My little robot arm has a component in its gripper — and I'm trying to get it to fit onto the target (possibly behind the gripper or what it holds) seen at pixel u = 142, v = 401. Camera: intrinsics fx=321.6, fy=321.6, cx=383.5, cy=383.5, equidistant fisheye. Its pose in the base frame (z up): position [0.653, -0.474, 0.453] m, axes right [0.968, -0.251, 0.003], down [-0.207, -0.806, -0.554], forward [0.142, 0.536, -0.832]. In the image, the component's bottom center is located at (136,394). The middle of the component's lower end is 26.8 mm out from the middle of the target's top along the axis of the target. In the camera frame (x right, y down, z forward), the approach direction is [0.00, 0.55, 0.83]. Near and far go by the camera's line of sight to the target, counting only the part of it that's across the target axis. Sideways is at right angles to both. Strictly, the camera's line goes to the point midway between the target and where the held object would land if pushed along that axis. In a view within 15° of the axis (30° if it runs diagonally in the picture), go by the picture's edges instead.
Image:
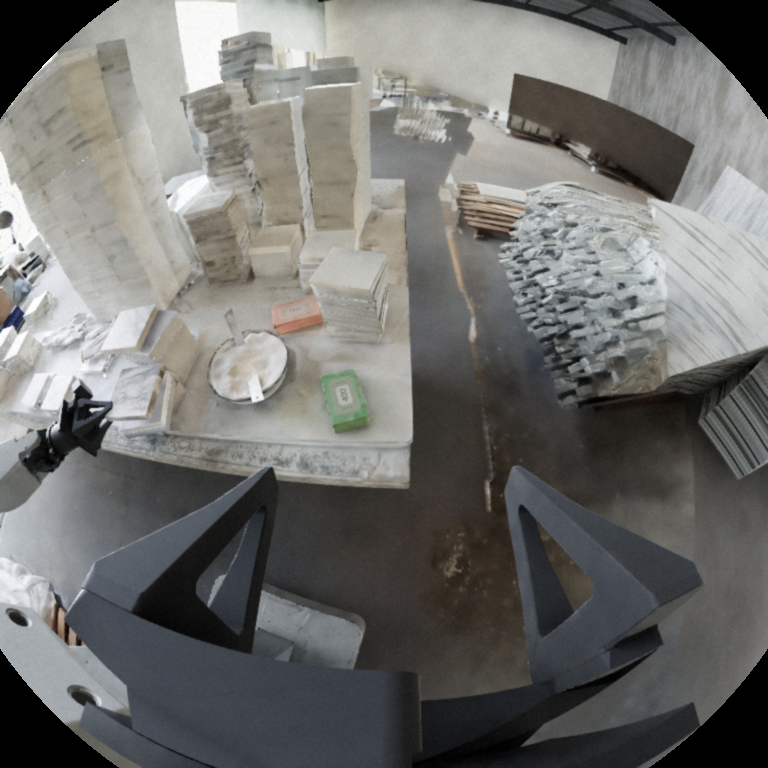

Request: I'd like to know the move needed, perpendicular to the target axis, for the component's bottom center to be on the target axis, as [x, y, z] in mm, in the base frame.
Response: [-7.2, 4.1, 0.0]
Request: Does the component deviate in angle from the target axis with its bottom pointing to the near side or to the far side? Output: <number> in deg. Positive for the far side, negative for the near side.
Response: -1
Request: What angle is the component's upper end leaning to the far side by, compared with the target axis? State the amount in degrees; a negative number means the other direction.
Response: 1
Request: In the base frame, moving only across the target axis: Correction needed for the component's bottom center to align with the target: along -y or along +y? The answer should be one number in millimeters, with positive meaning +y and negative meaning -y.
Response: 4
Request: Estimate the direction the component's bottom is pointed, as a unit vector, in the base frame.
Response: [0.01, -0.01, -1.00]
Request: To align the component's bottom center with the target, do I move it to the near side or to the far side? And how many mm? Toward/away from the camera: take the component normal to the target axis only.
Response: Unclear from this view: somewhere between 2 mm to the far side and 14 mm to the far side. I'd look again from closer, or from another side.
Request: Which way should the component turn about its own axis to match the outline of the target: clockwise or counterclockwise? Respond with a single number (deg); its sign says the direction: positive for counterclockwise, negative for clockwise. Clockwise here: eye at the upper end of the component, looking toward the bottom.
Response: 10
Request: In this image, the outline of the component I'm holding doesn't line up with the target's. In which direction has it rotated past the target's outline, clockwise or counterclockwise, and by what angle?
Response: Clockwise, 10°.
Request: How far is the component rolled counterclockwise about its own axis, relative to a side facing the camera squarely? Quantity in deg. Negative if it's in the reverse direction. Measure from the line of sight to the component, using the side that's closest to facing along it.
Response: 33
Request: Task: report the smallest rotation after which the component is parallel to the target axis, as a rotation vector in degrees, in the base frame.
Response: [1, 1, 0]
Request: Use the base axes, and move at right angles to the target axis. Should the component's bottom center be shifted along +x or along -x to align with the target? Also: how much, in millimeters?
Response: Hard to tell from this view: somewhere between 11 mm -x and 1 mm -x. I'd look again from closer, or from another side.
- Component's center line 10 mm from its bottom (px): (133,391)
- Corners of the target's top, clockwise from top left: (127,384), (168,373), (161,421), (118,431)
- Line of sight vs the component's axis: 53°
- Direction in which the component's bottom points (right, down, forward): [0.01, 0.56, 0.83]
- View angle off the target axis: 50°
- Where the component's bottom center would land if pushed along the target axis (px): (145,402)
